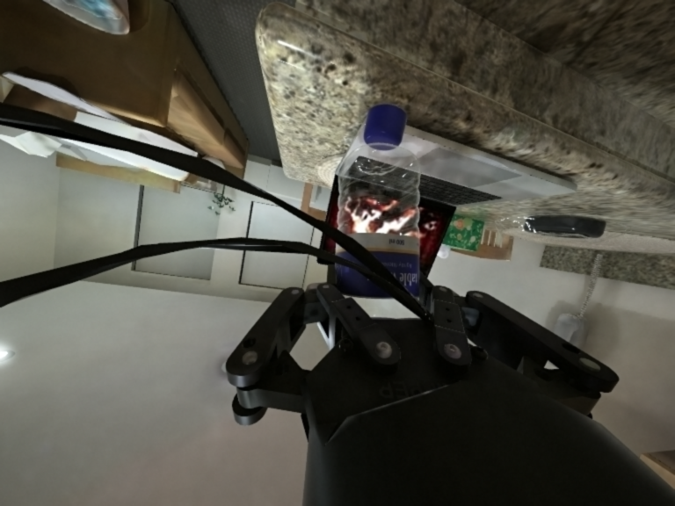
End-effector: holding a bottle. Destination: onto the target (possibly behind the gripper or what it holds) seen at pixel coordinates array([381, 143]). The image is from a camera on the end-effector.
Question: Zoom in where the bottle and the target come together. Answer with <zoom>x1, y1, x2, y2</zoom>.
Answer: <zoom>280, 100, 460, 280</zoom>
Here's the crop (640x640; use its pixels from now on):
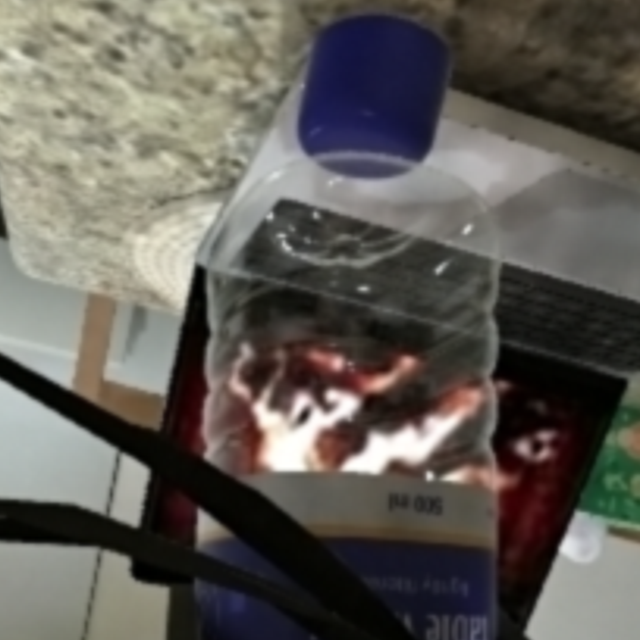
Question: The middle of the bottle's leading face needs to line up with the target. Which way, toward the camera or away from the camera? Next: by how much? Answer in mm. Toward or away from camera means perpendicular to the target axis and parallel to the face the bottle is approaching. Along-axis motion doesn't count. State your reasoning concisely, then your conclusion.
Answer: Leading end at [346, 218], target at [359, 155]
Gap along the axis ≈ 11.8 mm
Pushed straight on, it lands at [357, 166]
Its miss has a component of 11.6 px away from the camera
Scale that way ≈ 2.12 px/mm
Offset = 11.6 / 2.12 = 5.5 mm
Answer: toward, 5.5 mm
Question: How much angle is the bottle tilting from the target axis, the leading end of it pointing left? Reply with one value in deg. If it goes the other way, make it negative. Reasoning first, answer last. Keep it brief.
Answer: Leading end at [346, 218]
50 mm back along its center line: [340, 428]
If it were straight, that would be at [300, 429]
The difference has a component of 38.1 px right
At about 4.31 px/mm, that's 38.1 / 4.31 = 8.8 mm
Its back end leans asin(8.8 / 50) = 10° that way, so its leading end points left
Answer: 10
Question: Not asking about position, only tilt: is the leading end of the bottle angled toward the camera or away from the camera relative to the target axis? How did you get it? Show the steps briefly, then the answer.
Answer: If it were straight, the bottle would be seen about 69° from end-on
It's seen about 60° from end-on
Its back end leans 69 - 60 = 9° toward the camera, so its leading end points away from the camera
Answer: away
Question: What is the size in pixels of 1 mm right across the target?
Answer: 4.5
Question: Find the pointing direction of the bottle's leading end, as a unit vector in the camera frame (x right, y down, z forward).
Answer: [0.04, -1.00, 0.08]
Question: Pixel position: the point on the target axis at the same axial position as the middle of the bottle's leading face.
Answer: [347, 209]
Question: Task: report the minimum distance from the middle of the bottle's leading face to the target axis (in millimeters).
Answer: 5.5 mm
